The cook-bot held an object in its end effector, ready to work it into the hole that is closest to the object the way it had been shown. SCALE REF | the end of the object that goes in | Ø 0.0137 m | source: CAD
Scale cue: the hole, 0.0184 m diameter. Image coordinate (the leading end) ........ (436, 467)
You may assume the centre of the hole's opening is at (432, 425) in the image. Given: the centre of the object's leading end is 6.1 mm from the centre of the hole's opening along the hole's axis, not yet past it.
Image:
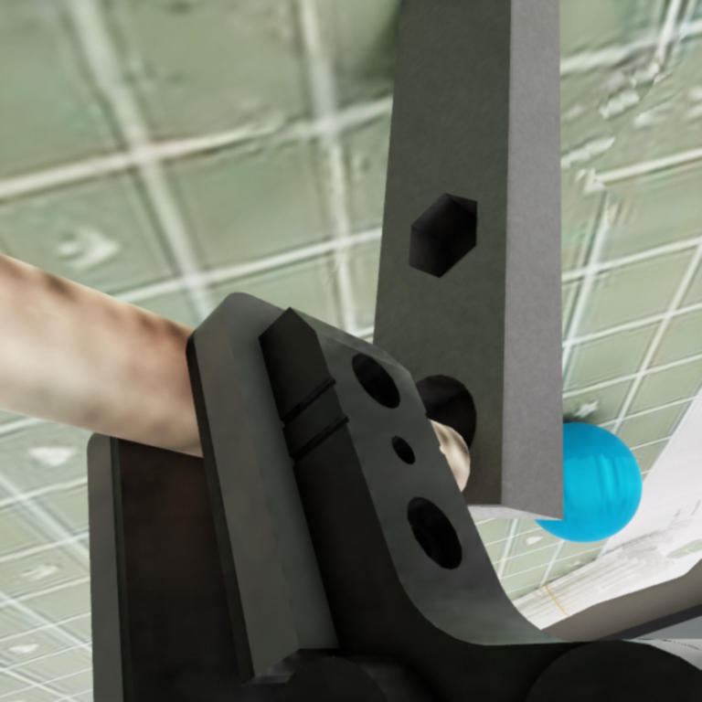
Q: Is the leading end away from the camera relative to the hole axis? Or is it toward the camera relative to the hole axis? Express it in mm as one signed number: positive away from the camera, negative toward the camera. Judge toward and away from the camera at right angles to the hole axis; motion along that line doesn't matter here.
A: -8.3
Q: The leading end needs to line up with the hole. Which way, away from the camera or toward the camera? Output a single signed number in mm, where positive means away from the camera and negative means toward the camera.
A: 8.3
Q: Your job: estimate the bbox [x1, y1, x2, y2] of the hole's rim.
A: [392, 374, 476, 477]
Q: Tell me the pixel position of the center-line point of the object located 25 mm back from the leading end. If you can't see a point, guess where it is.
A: (327, 433)
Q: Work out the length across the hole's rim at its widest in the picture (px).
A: 105
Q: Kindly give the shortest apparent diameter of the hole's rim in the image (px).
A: 82
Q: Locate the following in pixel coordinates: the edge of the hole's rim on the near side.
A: (474, 436)
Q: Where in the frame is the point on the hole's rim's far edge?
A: (394, 415)
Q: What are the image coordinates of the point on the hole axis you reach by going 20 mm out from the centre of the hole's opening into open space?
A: (354, 399)
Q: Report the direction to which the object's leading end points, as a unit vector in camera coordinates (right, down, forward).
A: [0.68, 0.30, 0.67]
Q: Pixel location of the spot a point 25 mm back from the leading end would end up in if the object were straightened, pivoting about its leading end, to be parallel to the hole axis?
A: (325, 438)
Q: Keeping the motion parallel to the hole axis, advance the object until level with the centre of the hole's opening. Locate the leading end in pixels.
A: (458, 473)
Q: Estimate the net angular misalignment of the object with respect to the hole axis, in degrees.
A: 1.7
